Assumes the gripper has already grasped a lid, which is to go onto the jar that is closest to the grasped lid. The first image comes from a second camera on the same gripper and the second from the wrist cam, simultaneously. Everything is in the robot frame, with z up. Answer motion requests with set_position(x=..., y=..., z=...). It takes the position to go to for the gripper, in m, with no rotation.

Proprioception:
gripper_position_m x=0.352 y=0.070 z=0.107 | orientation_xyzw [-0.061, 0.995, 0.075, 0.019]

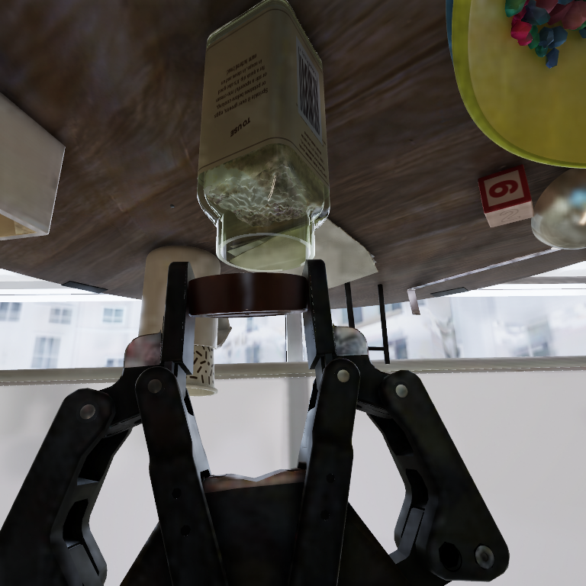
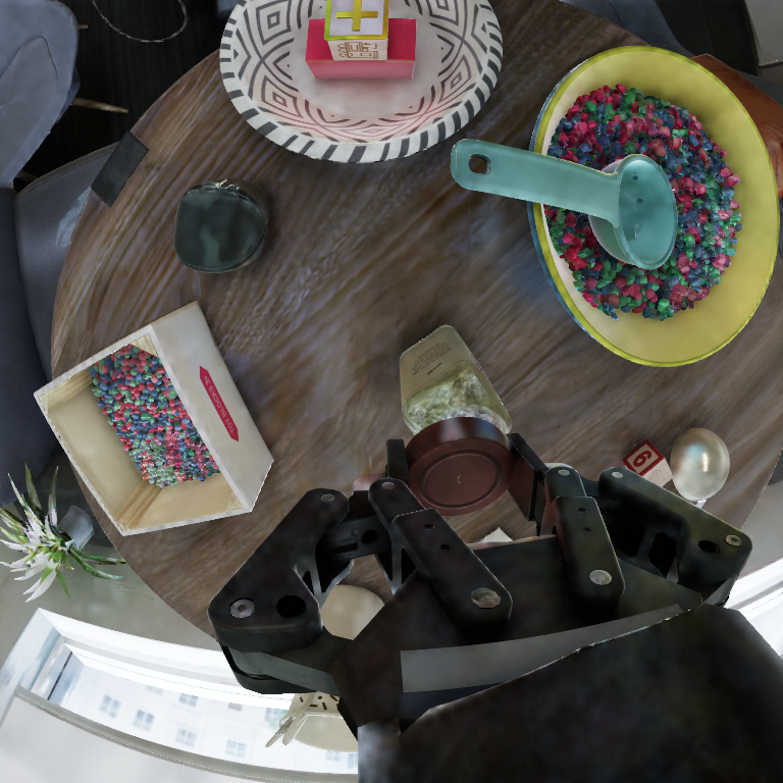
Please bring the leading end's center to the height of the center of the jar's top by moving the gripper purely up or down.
set_position(x=0.352, y=0.070, z=0.096)
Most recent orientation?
[-0.061, 0.995, 0.075, 0.019]
